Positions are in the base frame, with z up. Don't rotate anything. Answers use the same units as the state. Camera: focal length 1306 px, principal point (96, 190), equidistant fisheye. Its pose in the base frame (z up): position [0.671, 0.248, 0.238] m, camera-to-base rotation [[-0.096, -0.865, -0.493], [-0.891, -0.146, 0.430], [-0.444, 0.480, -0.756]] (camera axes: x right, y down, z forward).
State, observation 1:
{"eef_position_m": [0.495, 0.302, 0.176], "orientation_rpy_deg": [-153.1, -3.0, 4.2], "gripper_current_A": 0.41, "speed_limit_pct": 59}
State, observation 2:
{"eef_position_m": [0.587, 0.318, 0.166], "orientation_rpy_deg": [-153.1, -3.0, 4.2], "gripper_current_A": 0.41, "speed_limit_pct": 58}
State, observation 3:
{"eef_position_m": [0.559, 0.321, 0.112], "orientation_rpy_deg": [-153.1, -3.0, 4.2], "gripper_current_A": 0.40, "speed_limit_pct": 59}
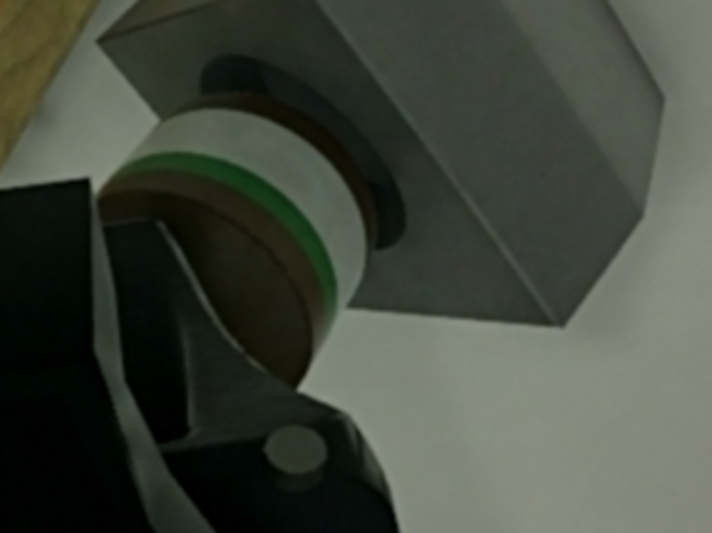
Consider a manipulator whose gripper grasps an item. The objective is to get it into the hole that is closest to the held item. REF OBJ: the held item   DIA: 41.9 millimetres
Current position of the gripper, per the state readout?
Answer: [0.559, 0.321, 0.112]

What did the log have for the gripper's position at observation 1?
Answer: [0.495, 0.302, 0.176]

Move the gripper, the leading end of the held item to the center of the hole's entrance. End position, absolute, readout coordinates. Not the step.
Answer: [0.563, 0.317, 0.103]
